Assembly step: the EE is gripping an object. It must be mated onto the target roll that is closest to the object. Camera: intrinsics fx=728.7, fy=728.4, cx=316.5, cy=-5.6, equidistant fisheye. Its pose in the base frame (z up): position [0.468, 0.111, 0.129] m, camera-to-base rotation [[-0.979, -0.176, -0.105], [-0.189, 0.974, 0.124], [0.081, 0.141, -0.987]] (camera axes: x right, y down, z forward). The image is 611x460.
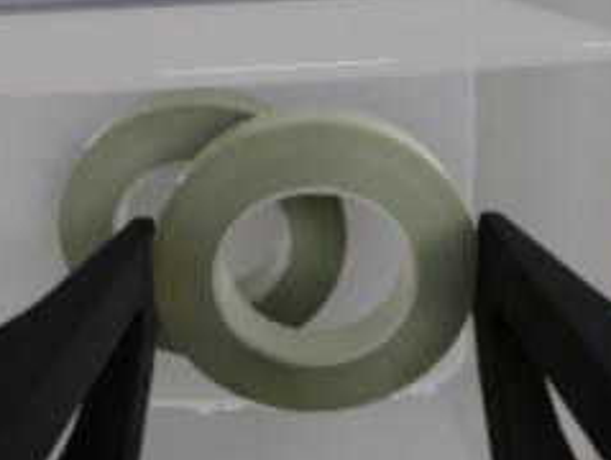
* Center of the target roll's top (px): [200, 242]
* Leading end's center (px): [314, 255]
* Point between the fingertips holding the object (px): [314, 248]
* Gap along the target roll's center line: 6.8 mm
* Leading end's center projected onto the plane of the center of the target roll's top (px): [311, 236]
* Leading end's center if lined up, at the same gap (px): [198, 261]

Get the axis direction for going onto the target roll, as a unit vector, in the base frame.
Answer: [0.00, 0.00, -1.00]

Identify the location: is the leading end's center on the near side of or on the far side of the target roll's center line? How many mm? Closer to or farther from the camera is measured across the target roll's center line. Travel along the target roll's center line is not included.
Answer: 1.2 mm to the near side

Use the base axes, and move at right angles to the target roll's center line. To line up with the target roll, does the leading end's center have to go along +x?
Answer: Yes

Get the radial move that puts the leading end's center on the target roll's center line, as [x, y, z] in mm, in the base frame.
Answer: [19.0, 4.4, 0.0]

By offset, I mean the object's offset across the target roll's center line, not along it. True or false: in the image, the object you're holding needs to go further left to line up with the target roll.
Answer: True

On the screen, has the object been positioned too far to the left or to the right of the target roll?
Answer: It has been positioned too far to the right.

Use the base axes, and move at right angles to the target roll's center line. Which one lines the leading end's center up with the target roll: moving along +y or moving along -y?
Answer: +y

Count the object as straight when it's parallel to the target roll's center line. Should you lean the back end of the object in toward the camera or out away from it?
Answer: away

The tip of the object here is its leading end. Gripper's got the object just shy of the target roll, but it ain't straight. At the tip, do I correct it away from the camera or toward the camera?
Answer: Toward
